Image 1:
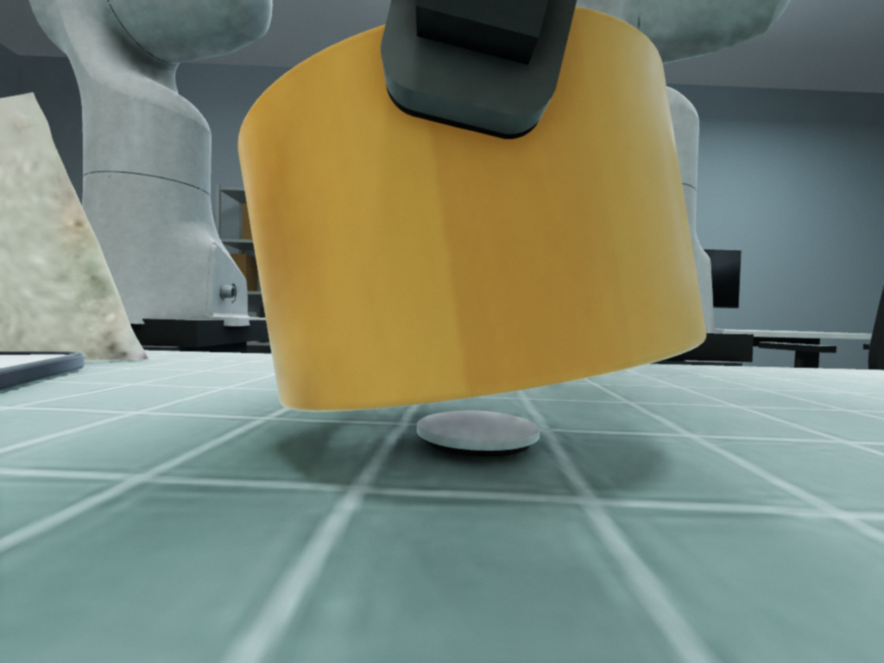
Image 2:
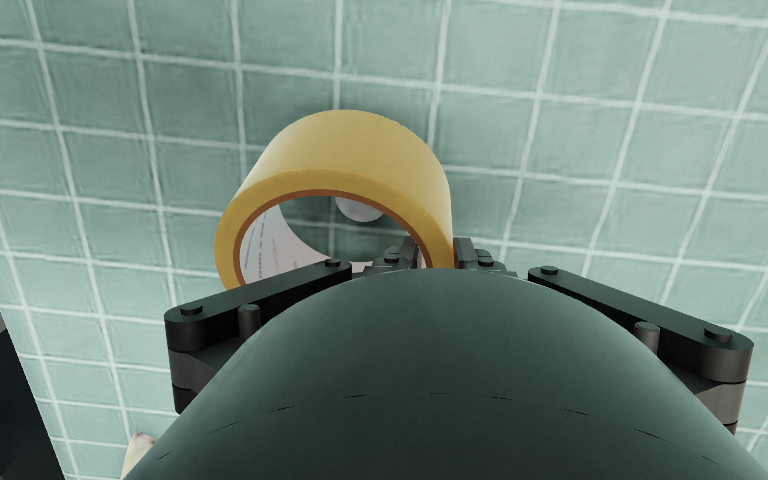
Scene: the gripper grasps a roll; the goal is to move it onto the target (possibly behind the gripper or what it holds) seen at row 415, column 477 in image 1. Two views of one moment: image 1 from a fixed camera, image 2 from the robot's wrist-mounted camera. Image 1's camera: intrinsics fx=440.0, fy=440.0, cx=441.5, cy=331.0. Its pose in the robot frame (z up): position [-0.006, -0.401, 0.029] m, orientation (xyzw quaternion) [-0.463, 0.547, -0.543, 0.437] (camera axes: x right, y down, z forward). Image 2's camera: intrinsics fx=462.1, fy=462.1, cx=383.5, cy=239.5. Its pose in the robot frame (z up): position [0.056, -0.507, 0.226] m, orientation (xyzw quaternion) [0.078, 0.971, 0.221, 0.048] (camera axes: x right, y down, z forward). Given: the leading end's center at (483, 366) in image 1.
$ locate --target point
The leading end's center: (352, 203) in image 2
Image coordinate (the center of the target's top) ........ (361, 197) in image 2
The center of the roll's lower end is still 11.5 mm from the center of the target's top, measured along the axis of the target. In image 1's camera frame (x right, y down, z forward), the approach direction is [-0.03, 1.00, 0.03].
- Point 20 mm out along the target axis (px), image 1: (479, 331)
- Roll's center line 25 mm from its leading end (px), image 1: (467, 264)
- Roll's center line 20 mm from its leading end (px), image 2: (346, 226)
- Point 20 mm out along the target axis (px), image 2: (357, 213)
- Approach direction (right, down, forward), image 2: [0.06, -0.44, 0.90]
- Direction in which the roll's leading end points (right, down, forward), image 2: [0.09, -0.59, 0.80]
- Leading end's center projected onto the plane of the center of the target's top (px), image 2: (354, 194)
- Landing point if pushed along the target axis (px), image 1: (482, 412)
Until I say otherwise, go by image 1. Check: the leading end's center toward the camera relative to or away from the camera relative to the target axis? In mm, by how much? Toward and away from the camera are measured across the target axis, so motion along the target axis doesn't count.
4 mm away
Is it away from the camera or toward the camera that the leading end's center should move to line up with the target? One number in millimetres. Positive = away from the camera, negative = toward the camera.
-4
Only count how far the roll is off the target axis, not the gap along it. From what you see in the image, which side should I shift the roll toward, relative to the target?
The left
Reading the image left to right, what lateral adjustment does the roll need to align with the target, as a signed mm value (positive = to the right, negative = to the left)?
-1 mm
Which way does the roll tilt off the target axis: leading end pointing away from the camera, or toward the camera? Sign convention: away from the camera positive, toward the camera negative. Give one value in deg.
-0.4
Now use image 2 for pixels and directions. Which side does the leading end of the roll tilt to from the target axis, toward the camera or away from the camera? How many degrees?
10.7° toward
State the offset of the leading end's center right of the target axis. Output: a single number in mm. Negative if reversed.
-4
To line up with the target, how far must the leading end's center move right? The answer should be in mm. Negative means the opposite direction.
4
